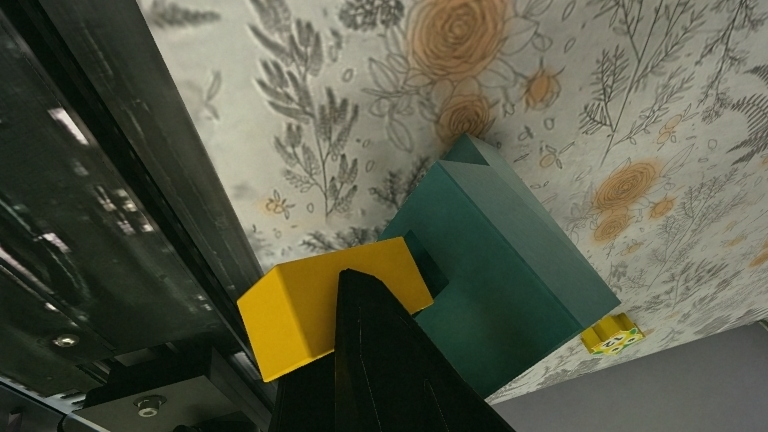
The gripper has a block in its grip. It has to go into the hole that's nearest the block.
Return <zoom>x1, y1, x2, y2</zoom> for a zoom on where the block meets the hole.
<zoom>210, 92, 550, 432</zoom>
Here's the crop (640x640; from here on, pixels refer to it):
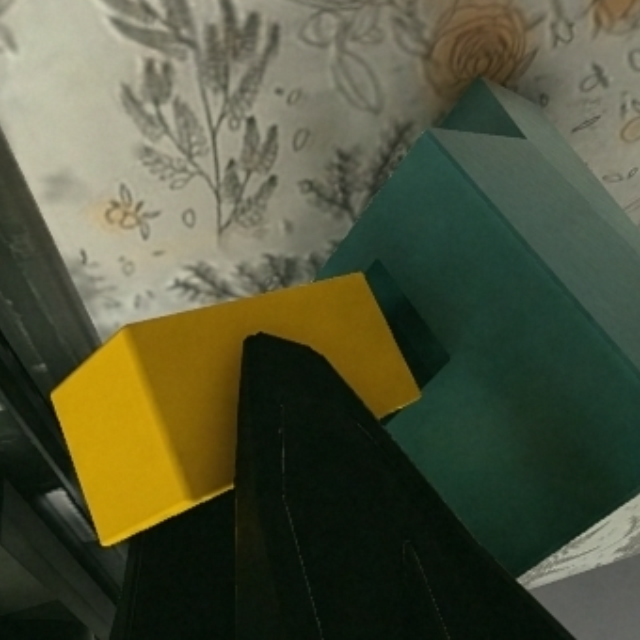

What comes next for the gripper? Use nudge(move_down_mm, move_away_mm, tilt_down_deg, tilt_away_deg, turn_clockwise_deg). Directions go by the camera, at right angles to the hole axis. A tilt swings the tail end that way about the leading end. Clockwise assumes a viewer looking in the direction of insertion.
nudge(-0.8, 4.4, -4, 1, -15)

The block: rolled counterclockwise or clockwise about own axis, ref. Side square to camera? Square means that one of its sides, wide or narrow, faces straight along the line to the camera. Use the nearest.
Counterclockwise

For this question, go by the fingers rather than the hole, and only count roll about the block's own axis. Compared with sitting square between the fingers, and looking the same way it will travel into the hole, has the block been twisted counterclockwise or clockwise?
clockwise

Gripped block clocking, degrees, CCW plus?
-3°

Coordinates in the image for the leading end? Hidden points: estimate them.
(347, 359)

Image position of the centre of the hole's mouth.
(375, 348)

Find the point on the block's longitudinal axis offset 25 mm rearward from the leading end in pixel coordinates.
(247, 394)

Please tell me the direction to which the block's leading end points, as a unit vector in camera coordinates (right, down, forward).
[0.67, -0.10, 0.73]

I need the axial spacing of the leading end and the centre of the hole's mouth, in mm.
13

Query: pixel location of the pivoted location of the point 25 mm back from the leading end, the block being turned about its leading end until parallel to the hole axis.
(243, 382)

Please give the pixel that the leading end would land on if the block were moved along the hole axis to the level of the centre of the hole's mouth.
(392, 348)

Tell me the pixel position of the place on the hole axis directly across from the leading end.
(330, 358)
